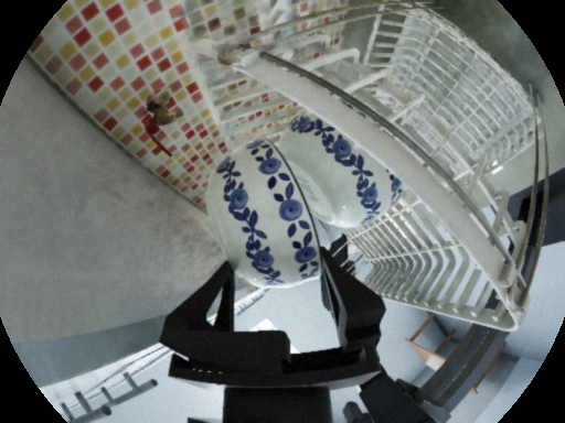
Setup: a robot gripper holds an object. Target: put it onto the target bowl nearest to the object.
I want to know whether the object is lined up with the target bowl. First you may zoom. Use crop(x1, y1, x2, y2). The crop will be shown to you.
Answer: crop(170, 80, 390, 300)
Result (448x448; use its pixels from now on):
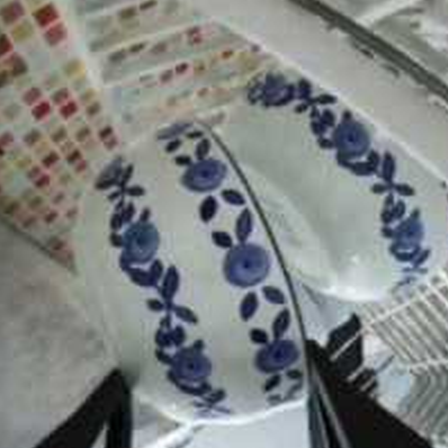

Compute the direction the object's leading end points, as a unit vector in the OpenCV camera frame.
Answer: [0.91, -0.37, 0.18]

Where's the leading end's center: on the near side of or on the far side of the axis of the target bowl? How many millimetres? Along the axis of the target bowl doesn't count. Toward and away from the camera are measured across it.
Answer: Hard to tell from this view: probably between 15.0 mm to the near side and 2.0 mm to the far side. A closer look or another angle would help.

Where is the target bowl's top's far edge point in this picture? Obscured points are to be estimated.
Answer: (260, 241)

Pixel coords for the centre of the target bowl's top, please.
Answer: (276, 228)

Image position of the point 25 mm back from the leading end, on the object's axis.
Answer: (189, 282)

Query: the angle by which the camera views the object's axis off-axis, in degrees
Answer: 78

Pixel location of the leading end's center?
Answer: (235, 263)

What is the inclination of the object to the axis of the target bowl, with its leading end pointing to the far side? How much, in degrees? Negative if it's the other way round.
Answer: 3

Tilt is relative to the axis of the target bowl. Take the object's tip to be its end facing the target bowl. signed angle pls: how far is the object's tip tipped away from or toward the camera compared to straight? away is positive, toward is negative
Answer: +3°

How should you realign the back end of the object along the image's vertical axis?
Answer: Tilt it down

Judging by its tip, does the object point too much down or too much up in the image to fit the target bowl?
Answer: down

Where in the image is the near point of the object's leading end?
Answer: (275, 235)

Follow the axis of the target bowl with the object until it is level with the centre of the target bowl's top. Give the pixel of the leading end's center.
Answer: (277, 229)
